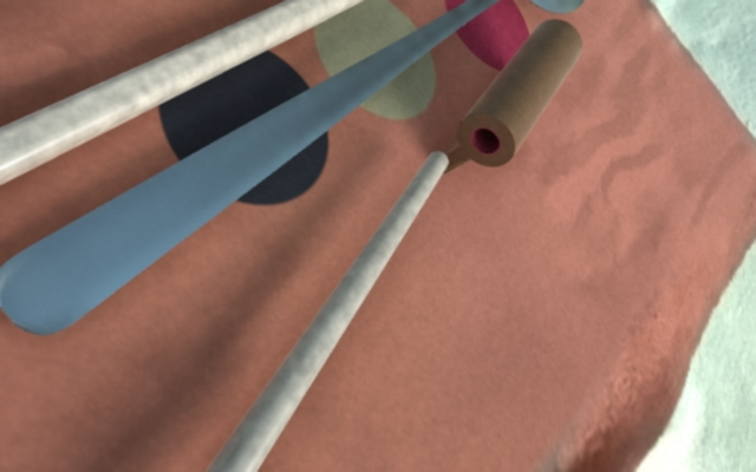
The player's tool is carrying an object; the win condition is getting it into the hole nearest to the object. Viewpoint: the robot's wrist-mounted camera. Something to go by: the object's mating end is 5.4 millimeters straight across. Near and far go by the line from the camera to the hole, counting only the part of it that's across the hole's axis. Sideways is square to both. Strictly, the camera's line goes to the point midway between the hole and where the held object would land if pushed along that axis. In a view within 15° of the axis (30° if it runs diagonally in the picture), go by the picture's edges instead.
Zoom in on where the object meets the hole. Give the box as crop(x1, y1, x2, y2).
crop(350, 110, 510, 270)
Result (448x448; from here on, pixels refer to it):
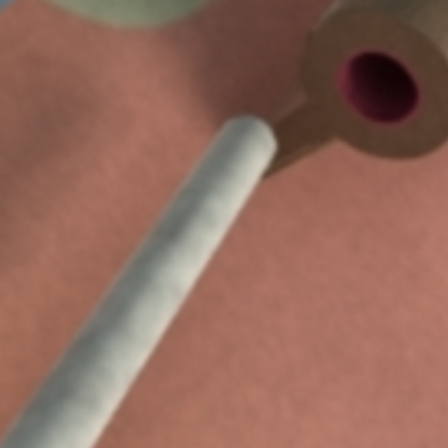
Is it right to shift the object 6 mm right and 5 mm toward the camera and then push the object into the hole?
Not yet. Tilt the object's rear end 3 deg left, pivoting on its leading end. Then make that move, and push it straight in.
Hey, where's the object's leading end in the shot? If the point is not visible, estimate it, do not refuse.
[253, 133]
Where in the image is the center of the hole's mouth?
[379, 88]
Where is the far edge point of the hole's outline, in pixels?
[359, 112]
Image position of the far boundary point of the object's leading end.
[241, 150]
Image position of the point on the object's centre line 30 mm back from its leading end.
[86, 384]
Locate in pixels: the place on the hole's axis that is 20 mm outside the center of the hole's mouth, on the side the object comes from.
[273, 233]
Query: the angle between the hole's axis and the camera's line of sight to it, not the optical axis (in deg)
40 deg
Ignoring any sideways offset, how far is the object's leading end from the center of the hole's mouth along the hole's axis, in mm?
8 mm
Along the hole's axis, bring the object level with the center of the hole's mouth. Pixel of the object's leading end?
[292, 83]
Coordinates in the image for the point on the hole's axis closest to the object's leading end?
[341, 139]
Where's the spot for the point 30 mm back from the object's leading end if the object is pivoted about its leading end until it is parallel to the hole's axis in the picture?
[67, 370]
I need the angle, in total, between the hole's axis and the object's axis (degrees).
3 deg
